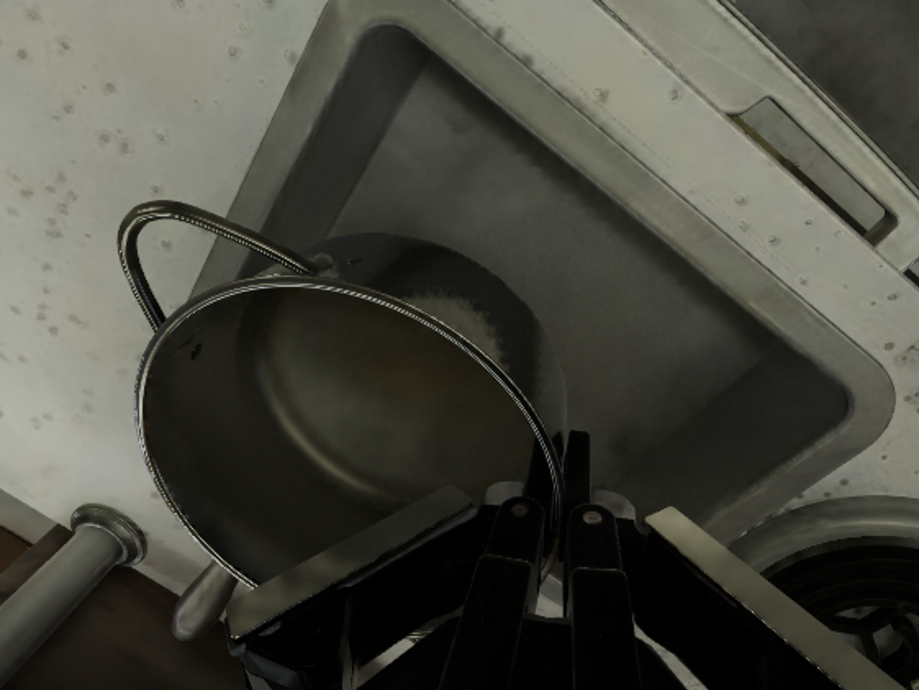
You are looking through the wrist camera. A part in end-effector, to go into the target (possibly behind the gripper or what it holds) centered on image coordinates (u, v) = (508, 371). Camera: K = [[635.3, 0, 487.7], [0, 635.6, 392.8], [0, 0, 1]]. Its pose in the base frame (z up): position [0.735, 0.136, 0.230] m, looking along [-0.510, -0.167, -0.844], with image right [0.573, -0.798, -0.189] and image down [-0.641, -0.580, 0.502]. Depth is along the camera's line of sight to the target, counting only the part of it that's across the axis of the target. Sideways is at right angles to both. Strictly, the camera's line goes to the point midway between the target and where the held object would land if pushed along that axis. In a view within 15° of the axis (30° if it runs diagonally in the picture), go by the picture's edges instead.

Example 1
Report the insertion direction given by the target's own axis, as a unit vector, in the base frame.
[0.00, 0.00, -1.00]
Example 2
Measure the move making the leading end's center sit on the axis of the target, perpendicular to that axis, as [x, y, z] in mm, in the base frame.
[10.8, -31.6, 0.0]
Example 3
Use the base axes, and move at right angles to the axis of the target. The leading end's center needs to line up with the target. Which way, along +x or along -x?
+x
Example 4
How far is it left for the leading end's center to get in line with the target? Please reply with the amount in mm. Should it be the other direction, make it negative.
-33.3
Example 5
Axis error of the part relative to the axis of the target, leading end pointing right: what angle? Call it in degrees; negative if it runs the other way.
0.9
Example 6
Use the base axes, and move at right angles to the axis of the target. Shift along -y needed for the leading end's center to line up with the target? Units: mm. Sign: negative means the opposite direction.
31.6
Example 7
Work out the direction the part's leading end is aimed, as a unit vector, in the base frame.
[0.02, -0.01, -1.00]
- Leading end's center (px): [408, 383]
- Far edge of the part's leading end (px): [369, 479]
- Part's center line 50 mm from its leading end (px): [357, 464]
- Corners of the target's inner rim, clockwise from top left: [374, 2], [866, 408], [593, 604], [204, 339]
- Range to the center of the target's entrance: 26.3 cm
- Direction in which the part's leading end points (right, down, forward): [0.21, -0.51, 0.84]
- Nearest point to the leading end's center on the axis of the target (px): [493, 414]
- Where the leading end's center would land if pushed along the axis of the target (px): [432, 343]
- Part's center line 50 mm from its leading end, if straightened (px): [360, 463]
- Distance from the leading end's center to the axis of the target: 33.4 mm
